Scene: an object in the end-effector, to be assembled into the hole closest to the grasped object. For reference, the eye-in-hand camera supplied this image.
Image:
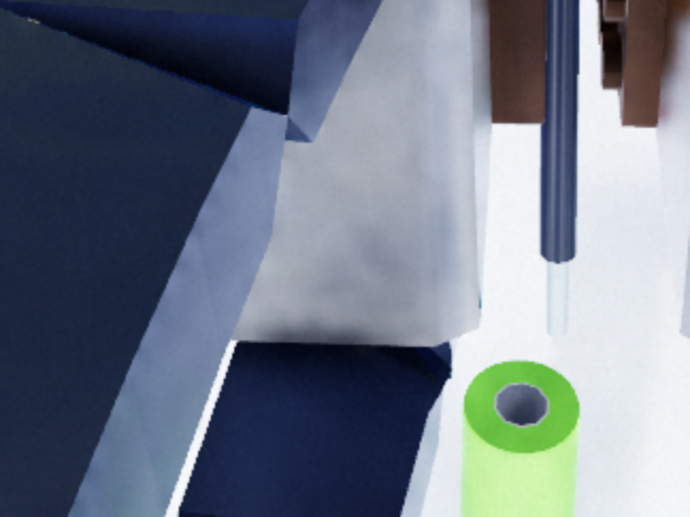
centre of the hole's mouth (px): [521, 404]
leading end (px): [556, 330]
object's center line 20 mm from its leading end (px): [558, 168]
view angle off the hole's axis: 46 degrees
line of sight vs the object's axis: 50 degrees
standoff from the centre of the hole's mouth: 11.9 mm
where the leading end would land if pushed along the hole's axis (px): [552, 420]
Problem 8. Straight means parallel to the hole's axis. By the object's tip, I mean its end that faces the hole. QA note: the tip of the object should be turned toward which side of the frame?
Left
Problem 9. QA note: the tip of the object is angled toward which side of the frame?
Right
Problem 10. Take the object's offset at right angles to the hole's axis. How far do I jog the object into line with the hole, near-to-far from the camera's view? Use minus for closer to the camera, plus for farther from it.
+1.9 mm
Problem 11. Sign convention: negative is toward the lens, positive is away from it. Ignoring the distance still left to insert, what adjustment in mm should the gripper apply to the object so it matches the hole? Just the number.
1.9
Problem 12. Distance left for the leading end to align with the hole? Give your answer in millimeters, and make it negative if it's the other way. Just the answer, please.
3.6
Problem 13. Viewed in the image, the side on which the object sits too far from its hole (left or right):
Right
